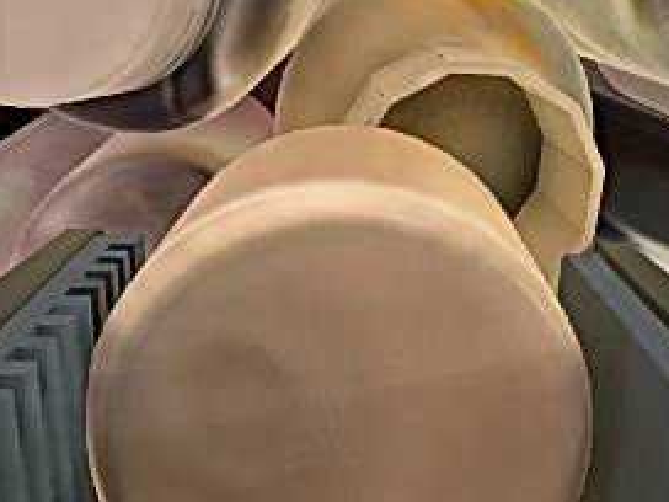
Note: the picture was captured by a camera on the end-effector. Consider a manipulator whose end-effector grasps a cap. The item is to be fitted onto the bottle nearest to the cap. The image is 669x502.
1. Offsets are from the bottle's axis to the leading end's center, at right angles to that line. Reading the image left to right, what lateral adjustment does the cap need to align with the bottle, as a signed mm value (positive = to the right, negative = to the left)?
+17.8 mm

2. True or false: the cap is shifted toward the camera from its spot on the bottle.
False
